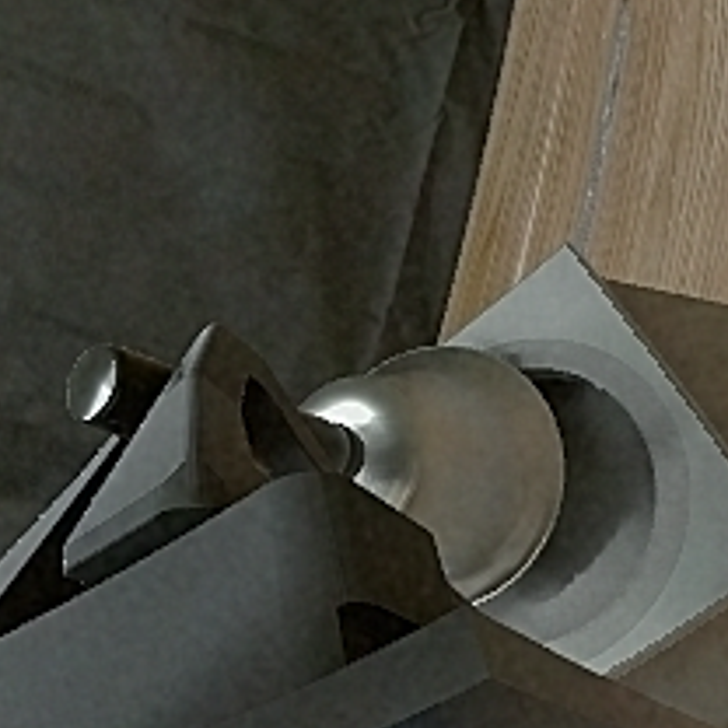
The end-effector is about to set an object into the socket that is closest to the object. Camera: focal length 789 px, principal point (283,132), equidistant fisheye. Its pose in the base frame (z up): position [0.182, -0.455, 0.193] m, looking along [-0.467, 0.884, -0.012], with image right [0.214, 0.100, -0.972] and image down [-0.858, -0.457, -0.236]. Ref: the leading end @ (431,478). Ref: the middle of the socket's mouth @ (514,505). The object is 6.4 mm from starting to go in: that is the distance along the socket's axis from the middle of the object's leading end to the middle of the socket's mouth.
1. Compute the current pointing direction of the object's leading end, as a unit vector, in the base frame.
[-0.59, 0.46, -0.67]
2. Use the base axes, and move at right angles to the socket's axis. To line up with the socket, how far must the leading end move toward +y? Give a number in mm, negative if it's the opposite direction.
-14.1
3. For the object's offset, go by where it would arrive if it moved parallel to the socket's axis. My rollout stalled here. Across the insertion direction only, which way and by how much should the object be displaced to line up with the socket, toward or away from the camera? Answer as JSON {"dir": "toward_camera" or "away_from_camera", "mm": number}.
{"dir": "toward_camera", "mm": 24.4}
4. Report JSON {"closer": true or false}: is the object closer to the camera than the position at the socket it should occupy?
{"closer": false}
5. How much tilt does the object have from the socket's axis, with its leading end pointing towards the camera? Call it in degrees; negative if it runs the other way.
-5
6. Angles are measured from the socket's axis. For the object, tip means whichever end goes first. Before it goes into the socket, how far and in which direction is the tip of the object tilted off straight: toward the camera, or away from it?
5° away from the camera
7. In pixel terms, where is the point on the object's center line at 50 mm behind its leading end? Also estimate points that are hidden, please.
(339,457)
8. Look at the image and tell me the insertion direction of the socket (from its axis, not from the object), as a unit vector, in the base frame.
[-0.57, 0.38, -0.73]
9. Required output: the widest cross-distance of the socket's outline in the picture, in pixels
287 px
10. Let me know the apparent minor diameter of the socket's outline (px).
256 px
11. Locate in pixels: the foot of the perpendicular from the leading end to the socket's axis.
(505,502)
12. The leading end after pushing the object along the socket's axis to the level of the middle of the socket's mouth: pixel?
(442,482)
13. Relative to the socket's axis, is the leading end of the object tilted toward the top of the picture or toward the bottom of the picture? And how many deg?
Up, 2 degrees
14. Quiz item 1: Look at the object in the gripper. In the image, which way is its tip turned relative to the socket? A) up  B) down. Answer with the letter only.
A
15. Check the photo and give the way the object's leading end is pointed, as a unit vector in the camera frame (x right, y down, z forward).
[0.57, 0.45, 0.69]
